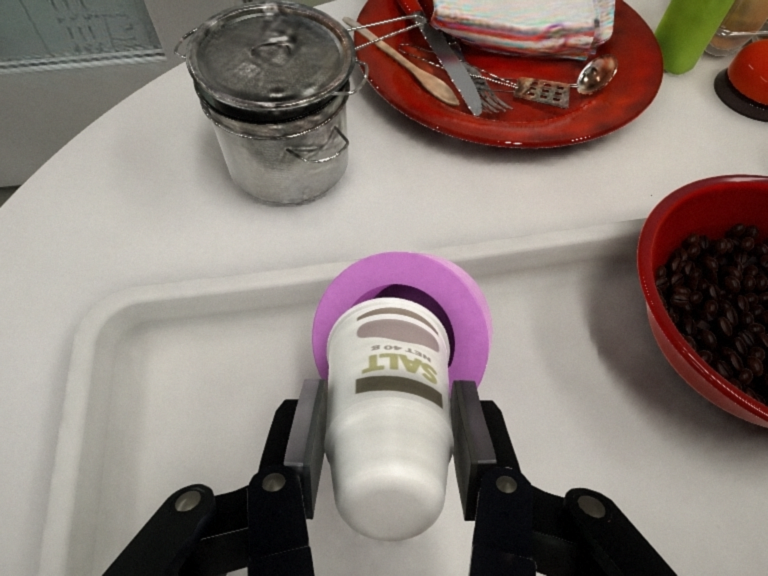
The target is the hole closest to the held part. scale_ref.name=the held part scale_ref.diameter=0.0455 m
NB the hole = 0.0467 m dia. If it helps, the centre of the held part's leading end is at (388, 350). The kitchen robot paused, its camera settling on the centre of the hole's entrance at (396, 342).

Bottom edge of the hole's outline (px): (396, 400)
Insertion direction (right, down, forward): [0.24, -0.06, 0.97]
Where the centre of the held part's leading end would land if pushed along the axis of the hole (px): (395, 344)
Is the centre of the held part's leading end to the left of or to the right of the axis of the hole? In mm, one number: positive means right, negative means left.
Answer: -0.1
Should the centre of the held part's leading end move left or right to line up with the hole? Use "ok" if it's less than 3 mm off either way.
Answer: ok
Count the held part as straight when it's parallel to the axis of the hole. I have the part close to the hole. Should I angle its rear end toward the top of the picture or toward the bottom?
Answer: Top
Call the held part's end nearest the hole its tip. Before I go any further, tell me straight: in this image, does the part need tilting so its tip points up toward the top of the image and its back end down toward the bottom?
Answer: No
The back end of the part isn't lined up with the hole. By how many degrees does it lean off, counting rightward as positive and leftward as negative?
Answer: +13°
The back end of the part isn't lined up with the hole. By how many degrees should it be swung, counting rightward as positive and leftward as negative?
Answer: -13°
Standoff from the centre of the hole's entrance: 13.1 mm
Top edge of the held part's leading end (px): (388, 296)
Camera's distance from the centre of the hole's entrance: 20.4 cm
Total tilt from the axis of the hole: 28°
